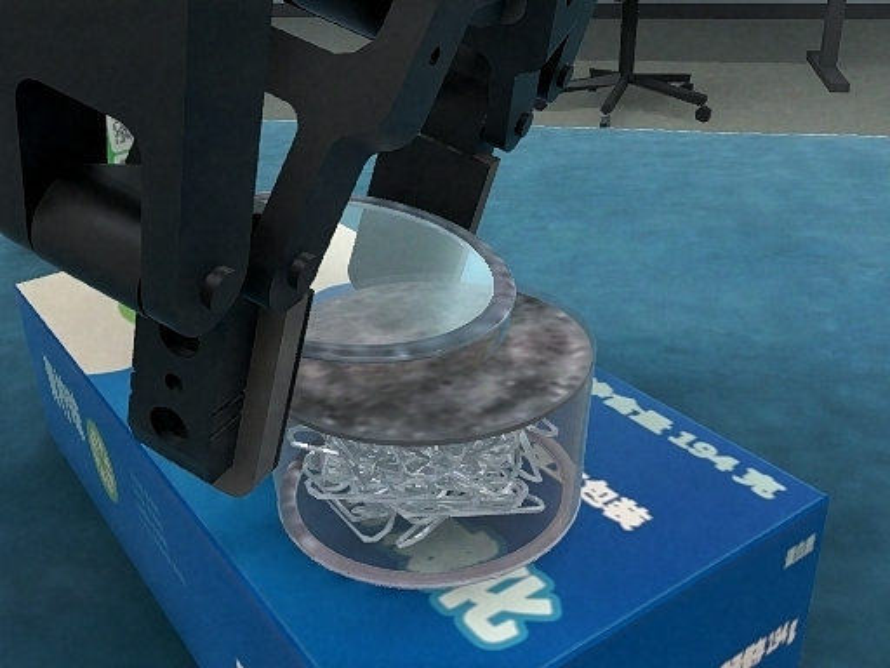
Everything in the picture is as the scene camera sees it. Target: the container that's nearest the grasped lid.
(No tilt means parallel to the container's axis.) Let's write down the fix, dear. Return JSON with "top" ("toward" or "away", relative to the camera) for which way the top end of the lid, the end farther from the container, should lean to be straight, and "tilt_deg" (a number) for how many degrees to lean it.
{"top": "away", "tilt_deg": 4}
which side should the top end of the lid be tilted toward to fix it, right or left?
left
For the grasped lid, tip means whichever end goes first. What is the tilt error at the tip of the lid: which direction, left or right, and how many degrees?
Left, 10°
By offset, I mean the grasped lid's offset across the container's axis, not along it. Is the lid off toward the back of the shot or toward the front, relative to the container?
Toward the back
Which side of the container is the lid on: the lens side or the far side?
the far side
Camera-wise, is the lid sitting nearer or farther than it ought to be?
farther
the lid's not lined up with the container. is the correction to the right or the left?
to the right
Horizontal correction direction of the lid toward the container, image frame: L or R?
R
